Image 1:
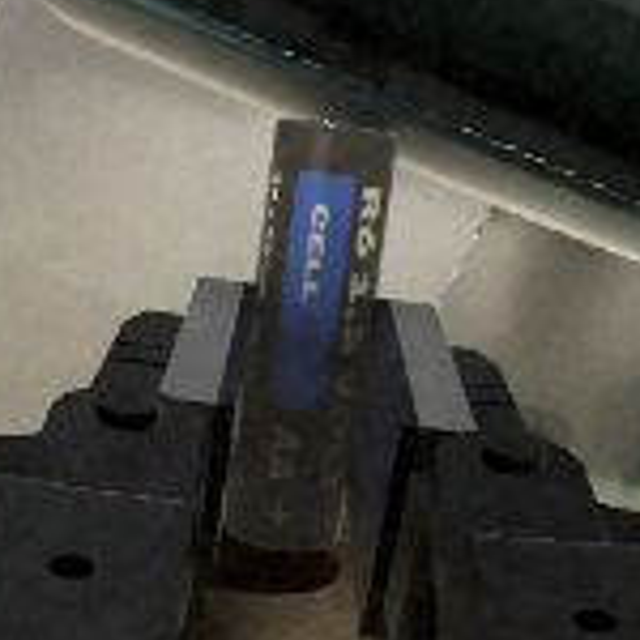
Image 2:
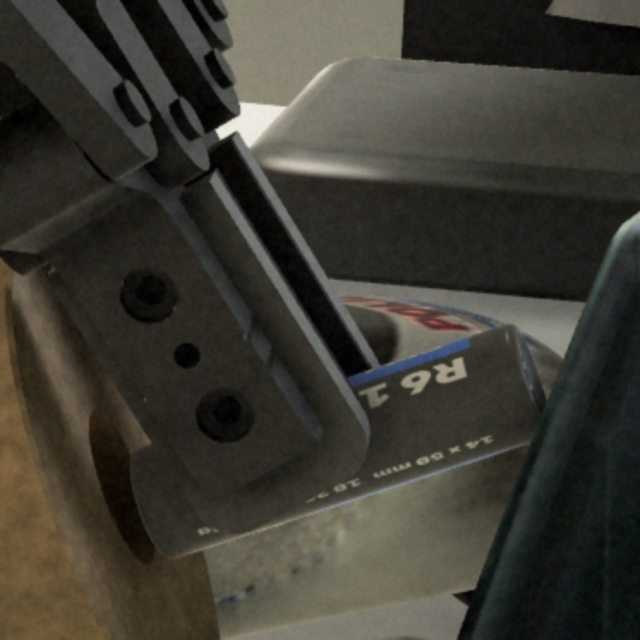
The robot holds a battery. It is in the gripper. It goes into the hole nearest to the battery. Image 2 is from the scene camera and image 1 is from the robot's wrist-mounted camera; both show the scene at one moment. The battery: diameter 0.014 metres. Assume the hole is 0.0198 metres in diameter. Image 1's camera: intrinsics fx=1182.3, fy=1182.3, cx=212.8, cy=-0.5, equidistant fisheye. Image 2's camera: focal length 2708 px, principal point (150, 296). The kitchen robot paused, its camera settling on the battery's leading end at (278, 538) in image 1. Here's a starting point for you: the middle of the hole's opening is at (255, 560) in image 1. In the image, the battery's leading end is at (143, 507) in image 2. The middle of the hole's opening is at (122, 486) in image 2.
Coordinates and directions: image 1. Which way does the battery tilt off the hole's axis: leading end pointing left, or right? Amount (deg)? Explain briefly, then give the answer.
Leading end at (278, 538)
30 mm back along its center line: (315, 293)
If it were straight, that would be at (309, 292)
The difference has a component of 5.7 px right
At about 8.82 px/mm, that's 5.7 / 8.82 = 0.6 mm
Its rear end leans asin(0.6 / 30) = 1° that way, so its leading end points left
Answer: 1° left

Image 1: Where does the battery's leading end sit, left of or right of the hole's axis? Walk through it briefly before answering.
Leading end at (278, 538), hole at (255, 560)
Gap along the axis ≈ 2.1 mm
Pushed straight in, it lands at (276, 554)
Its miss has a component of 19.7 px right
Scale that way ≈ 8.61 px/mm
Offset = 19.7 / 8.61 = 2.3 mm
Answer: Right

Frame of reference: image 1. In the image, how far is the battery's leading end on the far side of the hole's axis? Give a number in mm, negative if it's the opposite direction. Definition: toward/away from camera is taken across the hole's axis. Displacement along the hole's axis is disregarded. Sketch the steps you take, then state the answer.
Image 1: leading end at (278, 538), hole at (255, 560)
Image 2: leading end at (143, 507), hole at (122, 486)
Let g be the gap along the axis, d the offset away from image 1's camera, and s the offset to the right in image 1
s ≈ 2.3 mm
In image 1 it looks 2.9 mm out along the axis: 0.93 g + 0.38 d = 2.9
In image 2 it looks 3.2 mm across the axis (down is positive): 0.97 d + 0.23 s = 3.2
Solving: g = 2.0 mm, d = 2.8 mm
Answer: +2.8

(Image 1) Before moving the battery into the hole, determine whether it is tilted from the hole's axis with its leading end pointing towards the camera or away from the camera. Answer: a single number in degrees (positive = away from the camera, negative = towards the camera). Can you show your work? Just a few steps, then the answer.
If it were straight, the battery would be seen about 69° from end-on
It's seen about 70° from end-on
Its rear end leans 70 - 69 = 1° away from the camera, so its leading end points towards the camera
Answer: -1
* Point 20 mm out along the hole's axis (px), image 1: (276, 398)
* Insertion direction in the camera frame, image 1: [-0.11, 0.99, -0.08]
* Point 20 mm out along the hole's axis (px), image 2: (275, 432)
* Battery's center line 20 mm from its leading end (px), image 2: (298, 456)
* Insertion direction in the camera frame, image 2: [-0.92, 0.34, 0.21]
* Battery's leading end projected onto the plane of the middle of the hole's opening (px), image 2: (128, 512)

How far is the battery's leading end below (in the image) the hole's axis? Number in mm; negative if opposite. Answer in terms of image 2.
+3.2

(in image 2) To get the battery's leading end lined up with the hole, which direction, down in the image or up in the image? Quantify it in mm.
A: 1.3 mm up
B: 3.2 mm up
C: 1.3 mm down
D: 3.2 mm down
B
